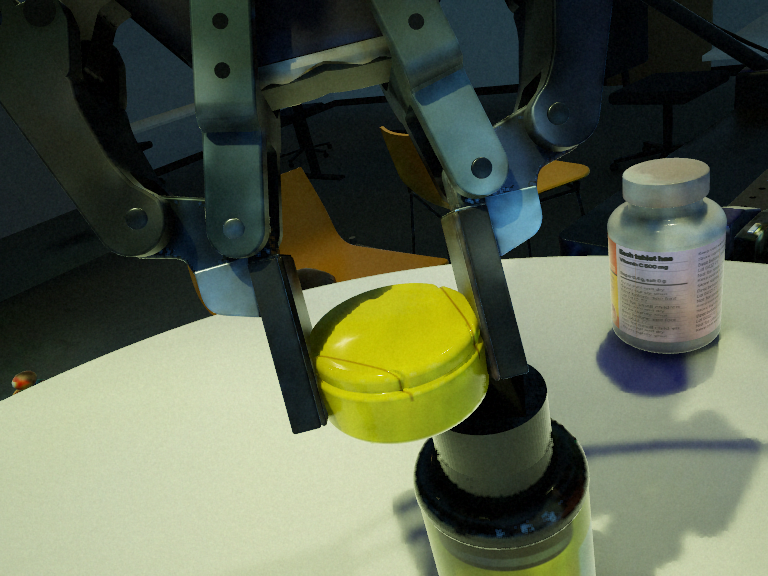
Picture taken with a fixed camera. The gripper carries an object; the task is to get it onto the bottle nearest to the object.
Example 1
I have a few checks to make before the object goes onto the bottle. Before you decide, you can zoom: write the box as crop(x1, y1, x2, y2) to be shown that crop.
crop(190, 116, 650, 576)
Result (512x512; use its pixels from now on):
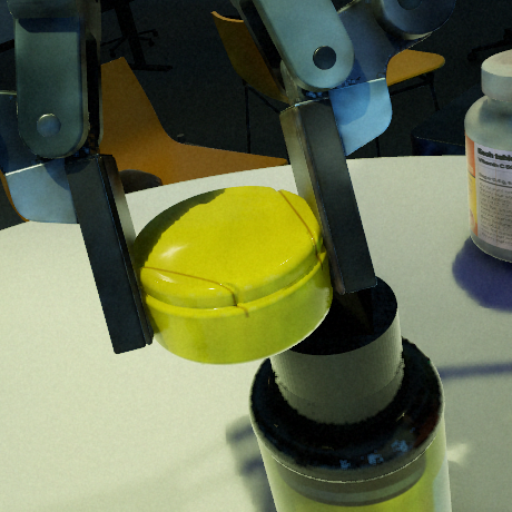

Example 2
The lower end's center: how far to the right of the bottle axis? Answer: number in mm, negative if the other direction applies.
-19.0

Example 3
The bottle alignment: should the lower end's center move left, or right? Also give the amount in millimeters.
right, 19.0 mm

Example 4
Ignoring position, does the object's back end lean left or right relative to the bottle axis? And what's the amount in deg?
right, 1°

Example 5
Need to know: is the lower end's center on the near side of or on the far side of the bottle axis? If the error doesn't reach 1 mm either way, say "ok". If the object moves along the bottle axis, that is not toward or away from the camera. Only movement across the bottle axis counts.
near side

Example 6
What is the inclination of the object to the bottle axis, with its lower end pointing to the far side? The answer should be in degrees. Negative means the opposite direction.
0

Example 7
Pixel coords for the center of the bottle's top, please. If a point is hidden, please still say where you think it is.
x=326, y=307

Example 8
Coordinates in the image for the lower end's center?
x=238, y=298

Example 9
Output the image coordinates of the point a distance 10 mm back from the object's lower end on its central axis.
x=229, y=259

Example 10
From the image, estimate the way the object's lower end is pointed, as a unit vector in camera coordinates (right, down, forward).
[0.20, 0.87, 0.46]

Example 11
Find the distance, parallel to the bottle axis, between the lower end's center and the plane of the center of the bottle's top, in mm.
17.2 mm

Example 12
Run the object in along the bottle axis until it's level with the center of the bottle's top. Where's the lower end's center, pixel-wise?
x=254, y=358

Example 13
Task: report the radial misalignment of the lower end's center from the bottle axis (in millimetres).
22.8 mm
